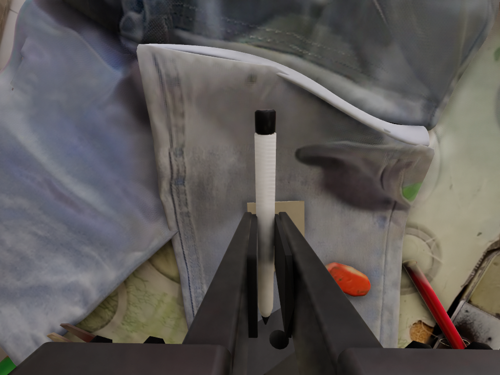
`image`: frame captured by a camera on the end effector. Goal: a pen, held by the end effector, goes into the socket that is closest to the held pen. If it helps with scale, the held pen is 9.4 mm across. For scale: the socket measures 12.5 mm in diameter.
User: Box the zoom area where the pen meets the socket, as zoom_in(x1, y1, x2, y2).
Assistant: zoom_in(220, 270, 320, 370)
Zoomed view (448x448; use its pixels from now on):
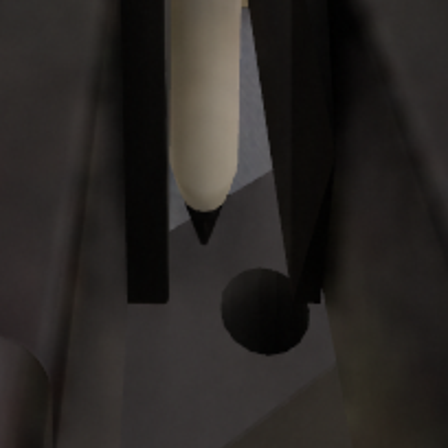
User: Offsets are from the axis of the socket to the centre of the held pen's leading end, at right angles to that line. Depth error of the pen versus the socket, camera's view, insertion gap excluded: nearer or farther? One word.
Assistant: farther
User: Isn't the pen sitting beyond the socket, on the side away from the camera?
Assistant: Yes
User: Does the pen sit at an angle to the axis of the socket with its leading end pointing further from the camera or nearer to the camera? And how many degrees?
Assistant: further, 3°
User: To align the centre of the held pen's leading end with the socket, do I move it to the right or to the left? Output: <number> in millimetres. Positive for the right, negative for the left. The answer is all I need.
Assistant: 8.9
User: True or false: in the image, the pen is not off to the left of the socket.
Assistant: False
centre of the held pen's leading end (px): [203, 245]
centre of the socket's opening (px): [264, 309]
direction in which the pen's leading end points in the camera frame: [0.03, 0.92, 0.39]
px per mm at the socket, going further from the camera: 6.8
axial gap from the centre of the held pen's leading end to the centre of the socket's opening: 3.9 mm
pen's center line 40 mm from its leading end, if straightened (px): [203, 30]
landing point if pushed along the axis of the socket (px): [203, 264]
